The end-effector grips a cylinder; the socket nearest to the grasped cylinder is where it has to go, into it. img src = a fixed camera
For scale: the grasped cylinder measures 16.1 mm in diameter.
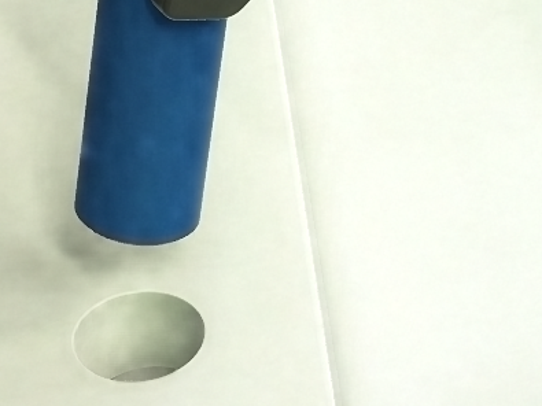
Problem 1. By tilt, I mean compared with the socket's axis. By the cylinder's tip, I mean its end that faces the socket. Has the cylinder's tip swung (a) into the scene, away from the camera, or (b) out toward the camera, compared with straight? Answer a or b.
b

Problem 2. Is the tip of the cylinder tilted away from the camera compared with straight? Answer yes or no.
no

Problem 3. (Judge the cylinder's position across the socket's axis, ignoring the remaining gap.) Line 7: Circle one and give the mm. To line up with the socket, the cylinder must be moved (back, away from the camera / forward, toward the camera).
Forward, toward the camera, 7.7 mm

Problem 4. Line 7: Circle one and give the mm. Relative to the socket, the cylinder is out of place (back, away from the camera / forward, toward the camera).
Back, away from the camera, 7.7 mm

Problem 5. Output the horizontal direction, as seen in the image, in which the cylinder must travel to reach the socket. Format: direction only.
left

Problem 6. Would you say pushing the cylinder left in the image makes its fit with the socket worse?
No

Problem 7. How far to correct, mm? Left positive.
1.9 mm

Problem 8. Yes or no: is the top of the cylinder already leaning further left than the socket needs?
no

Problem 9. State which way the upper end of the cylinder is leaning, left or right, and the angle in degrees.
Right, 13 degrees

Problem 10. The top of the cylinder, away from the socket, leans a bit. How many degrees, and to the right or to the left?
13° to the right
